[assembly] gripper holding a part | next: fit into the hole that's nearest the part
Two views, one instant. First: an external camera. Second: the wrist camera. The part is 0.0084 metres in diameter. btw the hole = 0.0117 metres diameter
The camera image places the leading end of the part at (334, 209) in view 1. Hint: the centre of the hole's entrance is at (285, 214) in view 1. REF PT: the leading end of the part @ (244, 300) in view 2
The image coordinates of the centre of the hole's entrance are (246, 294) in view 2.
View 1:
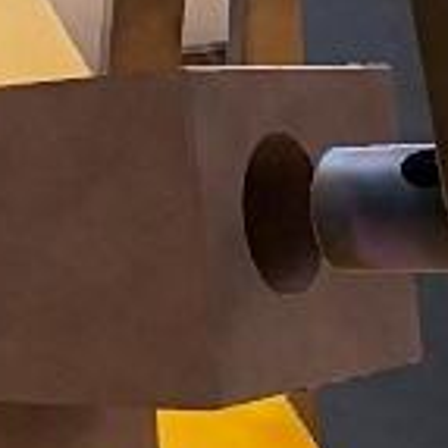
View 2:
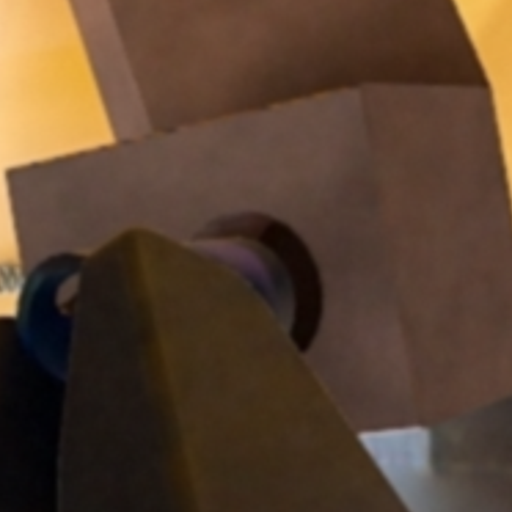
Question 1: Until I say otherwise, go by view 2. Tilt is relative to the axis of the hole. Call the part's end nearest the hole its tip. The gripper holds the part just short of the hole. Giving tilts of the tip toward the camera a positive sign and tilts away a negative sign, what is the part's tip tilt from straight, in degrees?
+4.7°

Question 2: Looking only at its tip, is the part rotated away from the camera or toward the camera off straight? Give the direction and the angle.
Toward the camera, 4.7°

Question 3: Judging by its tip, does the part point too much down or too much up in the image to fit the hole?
down

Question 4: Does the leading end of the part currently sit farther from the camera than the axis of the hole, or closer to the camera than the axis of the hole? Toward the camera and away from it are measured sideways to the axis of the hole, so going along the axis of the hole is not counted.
closer
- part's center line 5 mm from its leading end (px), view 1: (410, 208)
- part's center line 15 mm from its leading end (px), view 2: (102, 320)
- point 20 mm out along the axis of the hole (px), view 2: (83, 325)
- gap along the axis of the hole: 4.9 mm
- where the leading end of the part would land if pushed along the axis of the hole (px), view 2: (279, 294)
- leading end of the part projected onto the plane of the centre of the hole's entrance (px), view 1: (266, 212)

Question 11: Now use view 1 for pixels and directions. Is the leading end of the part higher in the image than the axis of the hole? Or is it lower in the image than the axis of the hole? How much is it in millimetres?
higher, 0.2 mm

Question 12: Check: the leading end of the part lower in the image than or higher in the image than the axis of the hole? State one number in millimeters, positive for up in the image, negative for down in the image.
0.2
